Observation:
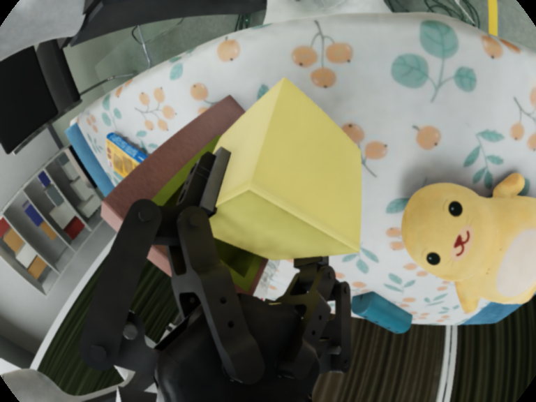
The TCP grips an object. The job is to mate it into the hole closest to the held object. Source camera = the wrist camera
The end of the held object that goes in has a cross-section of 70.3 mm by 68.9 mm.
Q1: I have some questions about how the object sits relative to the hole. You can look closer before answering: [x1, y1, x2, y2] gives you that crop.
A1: [100, 20, 400, 320]
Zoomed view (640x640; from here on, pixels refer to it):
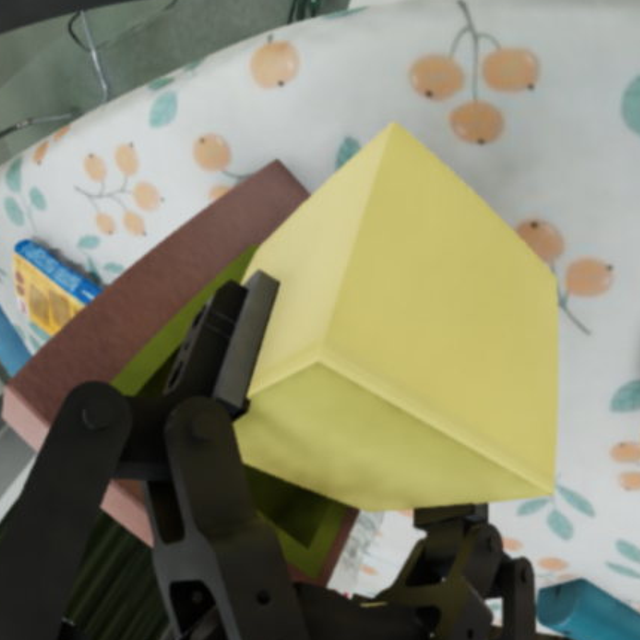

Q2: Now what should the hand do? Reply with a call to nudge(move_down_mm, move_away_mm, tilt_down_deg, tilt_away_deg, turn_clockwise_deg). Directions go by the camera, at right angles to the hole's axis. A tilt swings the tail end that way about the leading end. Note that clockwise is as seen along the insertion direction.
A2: nudge(1.0, -4.0, -1, 6, 17)

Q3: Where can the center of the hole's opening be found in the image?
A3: (277, 398)

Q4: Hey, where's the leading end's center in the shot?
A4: (308, 380)

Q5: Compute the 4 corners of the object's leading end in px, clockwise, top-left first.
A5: (252, 248), (401, 343), (367, 512), (176, 434)

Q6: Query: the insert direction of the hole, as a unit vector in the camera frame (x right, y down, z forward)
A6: [-0.68, 0.28, 0.68]

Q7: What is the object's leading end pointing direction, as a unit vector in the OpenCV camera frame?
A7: [-0.62, 0.24, 0.75]

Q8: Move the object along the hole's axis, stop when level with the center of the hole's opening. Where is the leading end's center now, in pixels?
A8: (284, 392)

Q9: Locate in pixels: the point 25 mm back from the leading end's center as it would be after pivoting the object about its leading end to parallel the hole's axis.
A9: (360, 355)

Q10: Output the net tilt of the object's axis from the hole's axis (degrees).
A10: 6
